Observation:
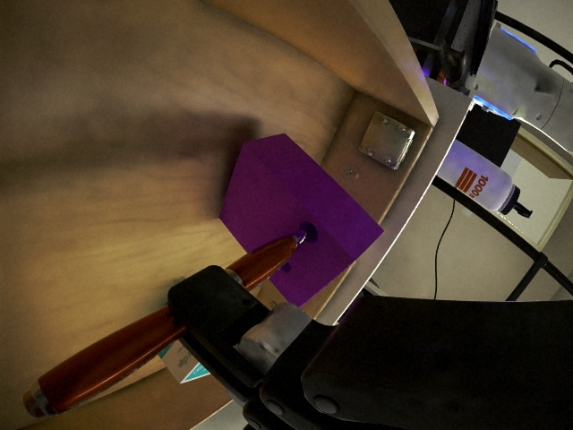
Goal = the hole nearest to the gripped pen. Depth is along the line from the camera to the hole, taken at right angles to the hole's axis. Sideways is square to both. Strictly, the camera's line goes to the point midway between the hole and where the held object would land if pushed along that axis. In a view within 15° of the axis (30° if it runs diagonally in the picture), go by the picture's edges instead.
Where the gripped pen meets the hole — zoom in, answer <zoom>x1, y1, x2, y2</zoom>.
<zoom>240, 190, 340, 290</zoom>
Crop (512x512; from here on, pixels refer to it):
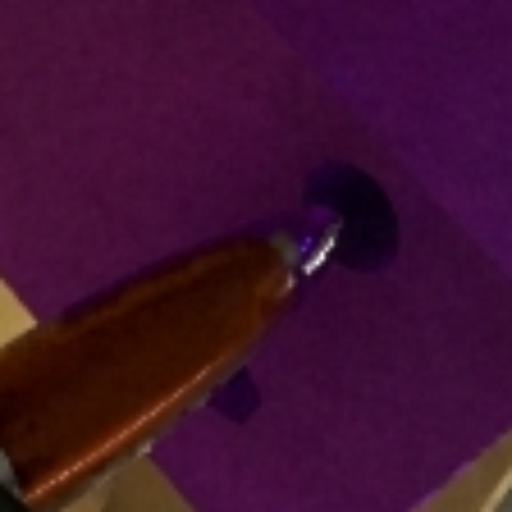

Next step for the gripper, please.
Tilt the gripped pen's back end 10 deg to the far side, pivoting on its leading end. Move the gripped pen 0.6 mm to the near side. Then slide it straight in.
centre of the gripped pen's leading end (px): (332, 224)
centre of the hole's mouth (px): (349, 217)
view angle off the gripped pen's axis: 37 deg
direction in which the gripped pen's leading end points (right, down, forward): [0.55, -0.28, 0.78]
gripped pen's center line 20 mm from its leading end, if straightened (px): (196, 312)
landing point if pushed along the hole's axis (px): (344, 216)
